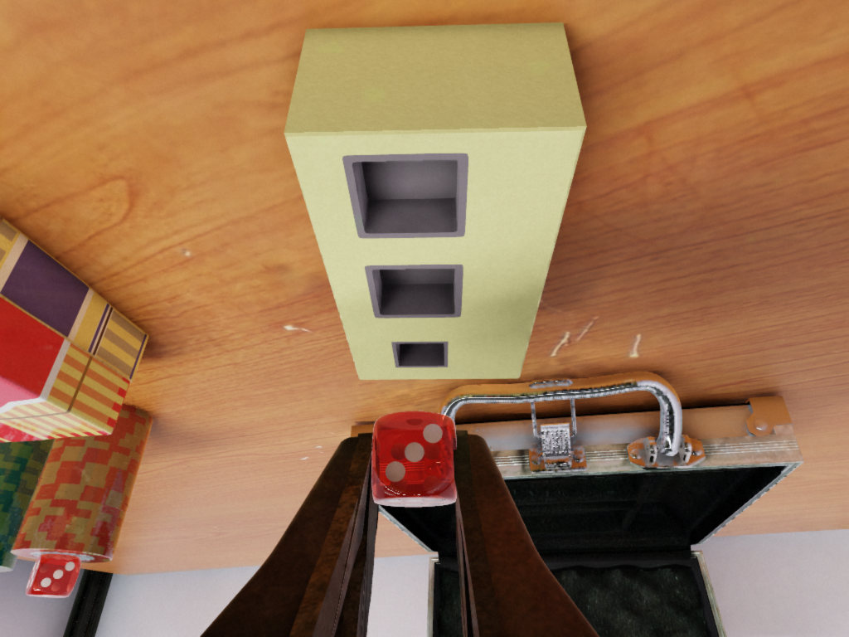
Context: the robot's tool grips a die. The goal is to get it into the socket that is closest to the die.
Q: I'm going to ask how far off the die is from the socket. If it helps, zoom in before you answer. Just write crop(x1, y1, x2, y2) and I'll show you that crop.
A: crop(250, 150, 650, 550)
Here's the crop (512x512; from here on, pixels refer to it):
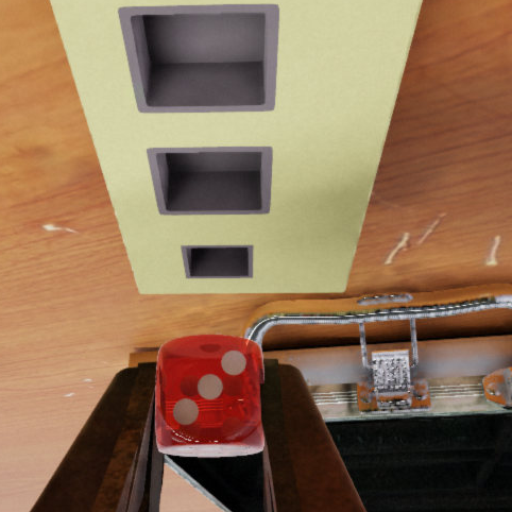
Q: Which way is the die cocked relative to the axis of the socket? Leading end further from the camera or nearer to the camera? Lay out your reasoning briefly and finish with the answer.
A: If it were straight, the die would be seen about 69° from end-on
It's seen about 75° from end-on
Its tail end leans 75 - 69 = 6° further from the camera, so its leading end points nearer to the camera
Final answer: nearer
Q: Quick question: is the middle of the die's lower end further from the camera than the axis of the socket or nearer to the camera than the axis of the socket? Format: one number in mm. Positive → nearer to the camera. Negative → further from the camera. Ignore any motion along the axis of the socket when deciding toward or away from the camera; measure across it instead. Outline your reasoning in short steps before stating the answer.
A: Leading end at (210, 346), socket at (212, 183)
Gap along the axis ≈ 32.8 mm
Pushed straight in, it lands at (213, 177)
Its miss has a component of 5.9 px nearer to the camera
Scale that way ≈ 3.11 px/mm
Offset = 5.9 / 3.11 = 1.9 mm
Final answer: 1.9
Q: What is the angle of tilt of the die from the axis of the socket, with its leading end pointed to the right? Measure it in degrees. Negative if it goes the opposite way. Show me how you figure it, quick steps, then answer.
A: Leading end at (210, 346)
10 mm back along its center line: (210, 411)
If it were straight, that would be at (209, 409)
The difference has a component of 1.3 px to the right
At about 6.6 px/mm, that's 1.3 / 6.6 = 0.2 mm
Its tail end leans asin(0.2 / 10) = 1° that way, so its leading end points to the left
Final answer: -1
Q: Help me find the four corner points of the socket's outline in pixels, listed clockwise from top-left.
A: (155, 152), (264, 151), (262, 210), (166, 211)
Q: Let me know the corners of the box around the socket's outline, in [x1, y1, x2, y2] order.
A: [155, 151, 264, 211]
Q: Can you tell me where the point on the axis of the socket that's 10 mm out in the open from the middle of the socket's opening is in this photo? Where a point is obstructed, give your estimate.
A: (211, 229)
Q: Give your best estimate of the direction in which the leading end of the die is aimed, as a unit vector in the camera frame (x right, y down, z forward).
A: [-0.01, -0.90, 0.43]
